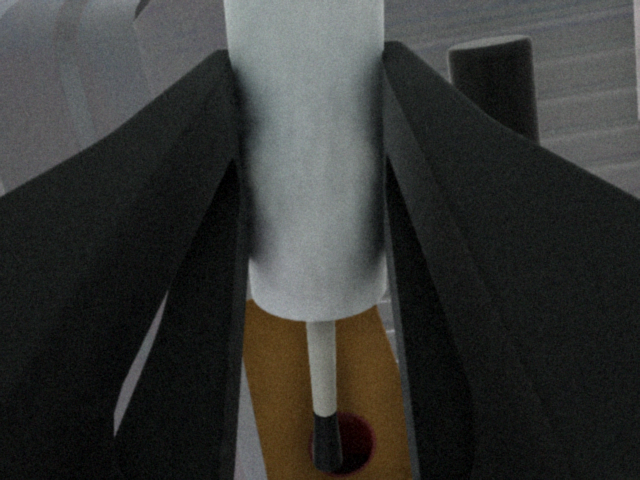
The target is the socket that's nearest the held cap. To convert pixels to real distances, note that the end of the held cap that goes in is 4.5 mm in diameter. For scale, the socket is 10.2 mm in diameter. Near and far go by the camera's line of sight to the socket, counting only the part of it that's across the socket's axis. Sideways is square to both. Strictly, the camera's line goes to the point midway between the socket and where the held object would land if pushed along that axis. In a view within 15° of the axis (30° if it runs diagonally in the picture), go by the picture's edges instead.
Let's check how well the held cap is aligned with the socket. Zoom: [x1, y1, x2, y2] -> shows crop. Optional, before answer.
[240, 250, 470, 480]
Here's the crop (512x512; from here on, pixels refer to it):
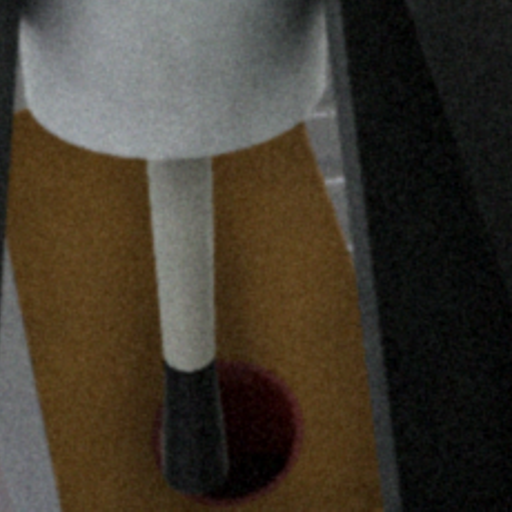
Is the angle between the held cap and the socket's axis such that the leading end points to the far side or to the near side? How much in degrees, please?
Near side, 23°
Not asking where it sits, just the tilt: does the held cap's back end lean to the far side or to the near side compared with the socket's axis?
Far side
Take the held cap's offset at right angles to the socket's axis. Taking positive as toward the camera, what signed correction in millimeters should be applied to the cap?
-4.6 mm
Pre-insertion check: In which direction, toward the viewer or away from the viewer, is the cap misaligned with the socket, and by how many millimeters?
Toward the viewer, 4.6 mm
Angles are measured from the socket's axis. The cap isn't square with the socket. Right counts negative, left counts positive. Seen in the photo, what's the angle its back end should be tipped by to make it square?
15°
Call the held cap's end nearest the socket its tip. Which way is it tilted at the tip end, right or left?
left
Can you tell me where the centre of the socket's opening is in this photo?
(227, 431)
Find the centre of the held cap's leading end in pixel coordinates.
(195, 473)
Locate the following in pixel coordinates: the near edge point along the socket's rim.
(253, 492)
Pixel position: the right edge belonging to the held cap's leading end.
(227, 466)
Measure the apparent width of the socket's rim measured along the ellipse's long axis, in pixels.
139 px
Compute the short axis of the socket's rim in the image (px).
129 px
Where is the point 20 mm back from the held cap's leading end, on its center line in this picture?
(183, 231)
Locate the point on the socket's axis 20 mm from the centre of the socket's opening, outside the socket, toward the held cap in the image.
(178, 305)
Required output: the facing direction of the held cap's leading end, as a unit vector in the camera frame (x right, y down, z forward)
[0.04, 0.91, 0.42]
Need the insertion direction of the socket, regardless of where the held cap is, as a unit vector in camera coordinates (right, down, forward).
[0.18, 0.62, 0.76]
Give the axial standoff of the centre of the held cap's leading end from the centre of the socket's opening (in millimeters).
5.6 mm
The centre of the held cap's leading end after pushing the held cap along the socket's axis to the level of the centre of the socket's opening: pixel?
(209, 504)
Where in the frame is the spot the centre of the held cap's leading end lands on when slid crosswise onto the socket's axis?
(214, 399)
